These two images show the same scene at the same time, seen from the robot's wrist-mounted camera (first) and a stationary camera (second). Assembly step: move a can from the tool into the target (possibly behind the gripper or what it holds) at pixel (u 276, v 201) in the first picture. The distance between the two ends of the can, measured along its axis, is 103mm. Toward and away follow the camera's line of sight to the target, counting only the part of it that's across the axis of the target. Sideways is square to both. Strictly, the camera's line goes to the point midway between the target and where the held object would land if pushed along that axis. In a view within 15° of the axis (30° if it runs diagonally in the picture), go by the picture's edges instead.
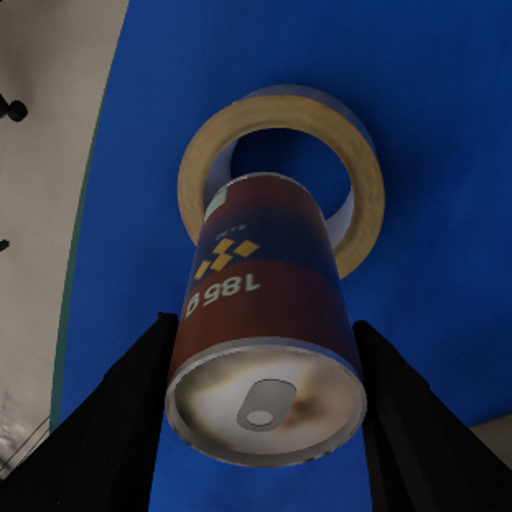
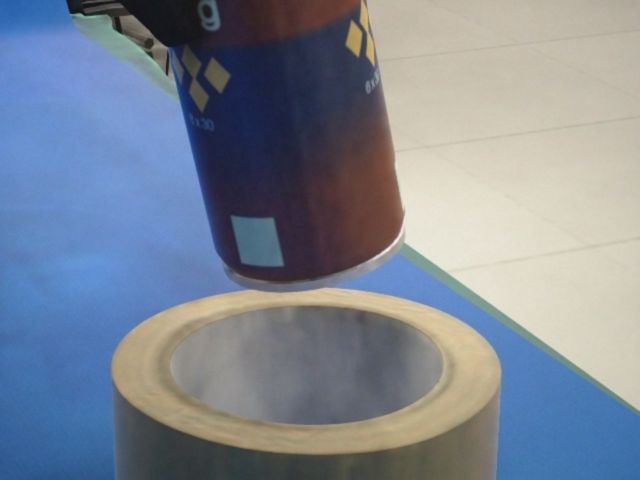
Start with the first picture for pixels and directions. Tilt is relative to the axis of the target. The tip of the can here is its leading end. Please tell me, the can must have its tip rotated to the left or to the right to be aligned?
To the right.
